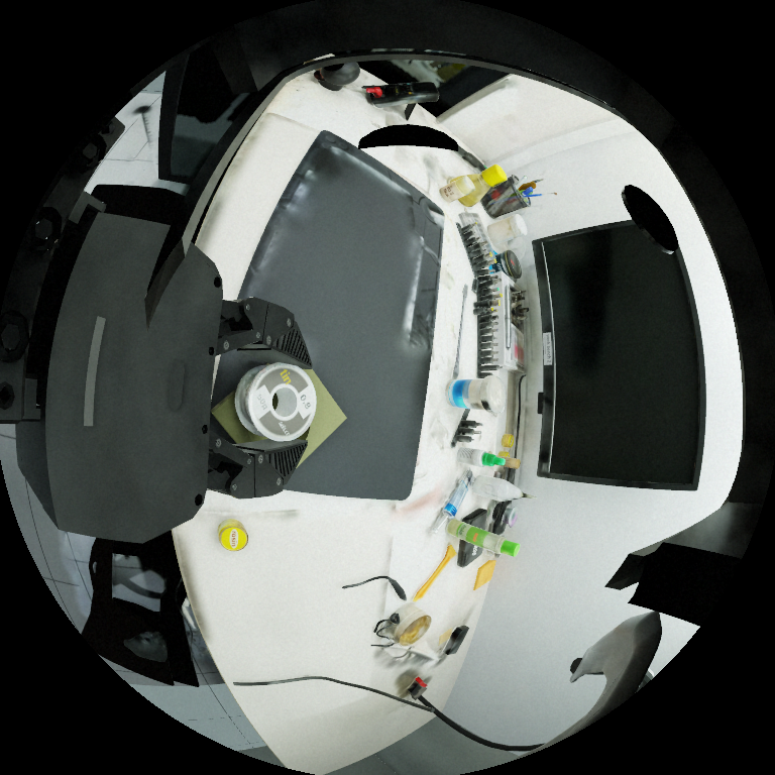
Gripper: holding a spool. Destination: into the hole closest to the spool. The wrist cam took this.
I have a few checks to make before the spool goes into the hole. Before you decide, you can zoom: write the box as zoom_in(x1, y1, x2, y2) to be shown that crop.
zoom_in(160, 300, 350, 490)
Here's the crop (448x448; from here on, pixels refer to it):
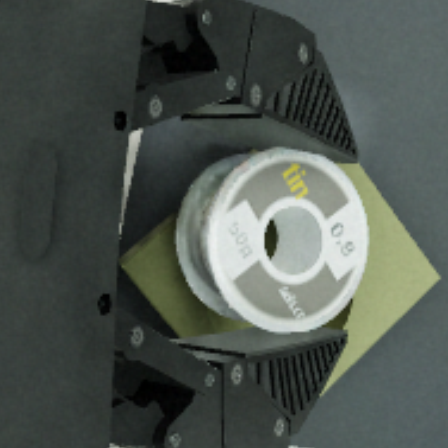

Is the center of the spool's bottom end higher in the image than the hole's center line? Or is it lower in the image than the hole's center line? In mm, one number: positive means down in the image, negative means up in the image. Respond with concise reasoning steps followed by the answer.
Leading end at [251, 237], hole at [280, 287]
Gap along the axis ≈ 7.3 mm
Pushed straight in, it lands at [246, 237]
Its miss has a component of 51.3 px up in the image
Scale that way ≈ 2.81 px/mm
Offset = 51.3 / 2.81 = 18.3 mm
Answer: -18.3

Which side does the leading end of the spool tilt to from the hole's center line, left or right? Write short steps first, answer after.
Leading end at [251, 237]
30 mm back along its center line: [293, 242]
If it were straight, that would be at [273, 240]
The difference has a component of 21.1 px right
At about 3.14 px/mm, that's 21.1 / 3.14 = 6.7 mm
Its tail end leans asin(6.7 / 30) = 13° that way, so its leading end points left
Answer: left

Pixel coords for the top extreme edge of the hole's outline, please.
[280, 206]

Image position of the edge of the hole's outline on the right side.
[354, 284]

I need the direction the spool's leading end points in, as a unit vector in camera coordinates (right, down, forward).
[-0.78, -0.01, 0.62]

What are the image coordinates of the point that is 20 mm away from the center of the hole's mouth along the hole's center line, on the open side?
[296, 293]

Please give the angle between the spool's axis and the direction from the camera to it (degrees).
26

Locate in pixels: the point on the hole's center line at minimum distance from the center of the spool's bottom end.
[286, 289]
